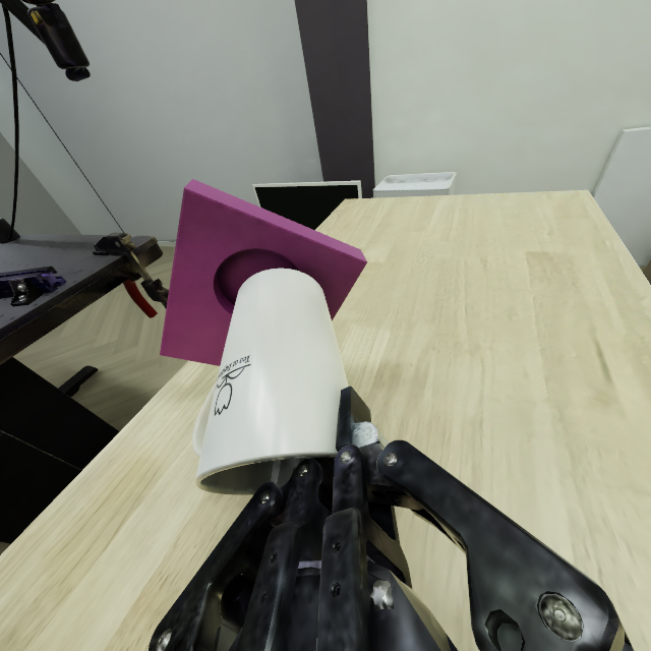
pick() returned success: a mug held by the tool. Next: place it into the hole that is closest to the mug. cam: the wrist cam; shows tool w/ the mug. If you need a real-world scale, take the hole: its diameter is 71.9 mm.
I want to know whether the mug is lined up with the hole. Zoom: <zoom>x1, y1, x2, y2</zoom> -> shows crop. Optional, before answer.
<zoom>100, 210, 460, 570</zoom>
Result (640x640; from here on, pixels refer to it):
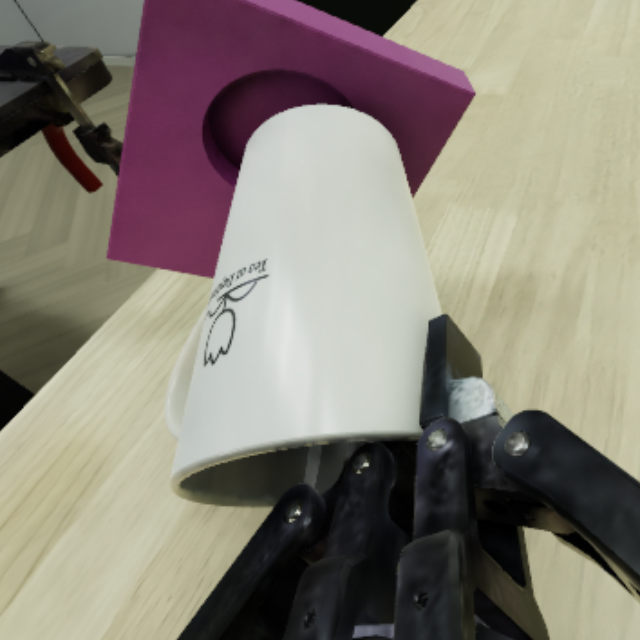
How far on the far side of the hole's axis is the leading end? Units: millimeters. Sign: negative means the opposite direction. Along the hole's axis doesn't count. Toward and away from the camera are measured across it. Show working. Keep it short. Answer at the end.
Leading end at [325, 160], hole at [285, 143]
Gap along the axis ≈ 9.5 mm
Pushed straight in, it lands at [324, 149]
Its miss has a component of 4.0 px away from the camera
Scale that way ≈ 1.82 px/mm
Offset = 4.0 / 1.82 = 2.2 mm
So: 2.2
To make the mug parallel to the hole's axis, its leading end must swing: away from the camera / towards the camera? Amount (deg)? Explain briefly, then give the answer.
If it were straight, the mug would be seen about 35° from end-on
It's seen about 46° from end-on
Its back end leans 46 - 35 = 11° away from the camera, so its leading end points towards the camera
So: Away, 11 deg
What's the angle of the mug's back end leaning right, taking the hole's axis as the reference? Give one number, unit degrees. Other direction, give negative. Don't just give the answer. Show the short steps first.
Leading end at [325, 160]
50 mm back along its center line: [325, 253]
If it were straight, that would be at [327, 236]
The difference has a component of 1.3 px left
At about 2.65 px/mm, that's 1.3 / 2.65 = 0.5 mm
Its back end leans asin(0.5 / 50) = 1° that way, so its leading end points right
So: -1
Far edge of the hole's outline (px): [286, 203]
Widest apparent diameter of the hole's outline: 163 px
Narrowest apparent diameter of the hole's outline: 133 px
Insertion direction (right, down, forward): [-0.14, -0.64, 0.75]
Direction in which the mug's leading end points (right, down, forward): [-0.10, -0.78, 0.62]
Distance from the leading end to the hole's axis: 17.9 mm
